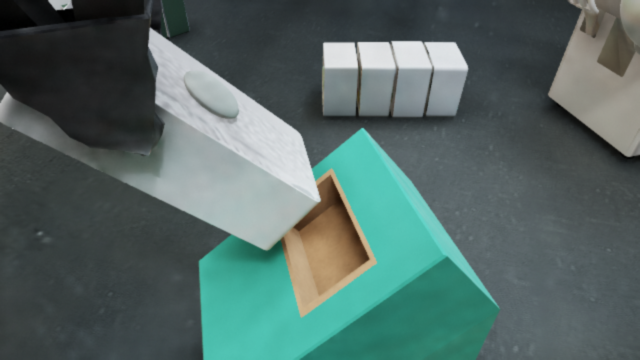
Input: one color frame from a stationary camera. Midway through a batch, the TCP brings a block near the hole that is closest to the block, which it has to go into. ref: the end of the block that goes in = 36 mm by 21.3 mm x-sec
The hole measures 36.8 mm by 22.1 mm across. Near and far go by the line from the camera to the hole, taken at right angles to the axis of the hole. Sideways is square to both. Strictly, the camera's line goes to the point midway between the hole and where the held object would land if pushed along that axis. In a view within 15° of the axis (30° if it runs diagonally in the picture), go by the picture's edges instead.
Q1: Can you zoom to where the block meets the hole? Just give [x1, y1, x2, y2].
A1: [170, 20, 510, 360]
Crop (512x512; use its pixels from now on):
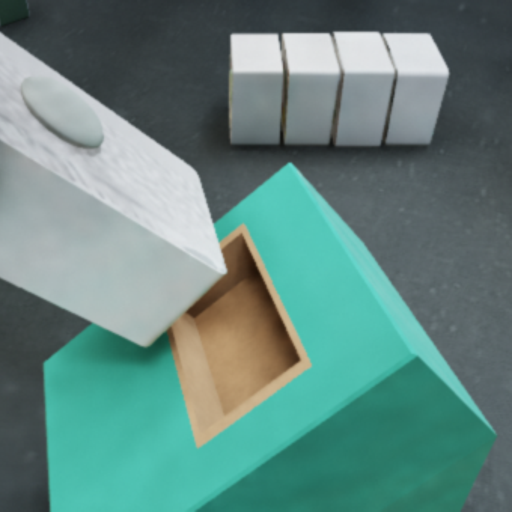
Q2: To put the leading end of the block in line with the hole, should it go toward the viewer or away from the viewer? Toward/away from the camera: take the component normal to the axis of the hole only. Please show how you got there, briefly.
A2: Leading end at (176, 254), hole at (223, 323)
Gap along the axis ≈ 8.6 mm
Pushed straight in, it lands at (203, 276)
Its miss has a component of 44.9 px away from the viewer
Scale that way ≈ 3.15 px/mm
Offset = 44.9 / 3.15 = 14.3 mm
=> toward
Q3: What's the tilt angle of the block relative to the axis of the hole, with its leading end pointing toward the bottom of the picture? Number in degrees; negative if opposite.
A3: -7
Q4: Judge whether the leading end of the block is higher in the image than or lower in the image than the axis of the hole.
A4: higher
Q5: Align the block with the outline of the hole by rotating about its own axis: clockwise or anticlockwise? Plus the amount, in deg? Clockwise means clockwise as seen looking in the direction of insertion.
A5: anticlockwise, 3 degrees
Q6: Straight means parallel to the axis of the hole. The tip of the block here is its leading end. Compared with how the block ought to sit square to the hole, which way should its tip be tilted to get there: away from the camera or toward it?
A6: Away from the camera
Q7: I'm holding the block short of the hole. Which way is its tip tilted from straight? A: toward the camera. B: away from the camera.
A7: A
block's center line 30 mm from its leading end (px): (48, 177)
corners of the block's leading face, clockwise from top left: (198, 172), (229, 277), (151, 350), (136, 237)
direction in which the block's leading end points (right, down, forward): [0.71, 0.46, 0.52]
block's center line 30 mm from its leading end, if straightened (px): (65, 164)
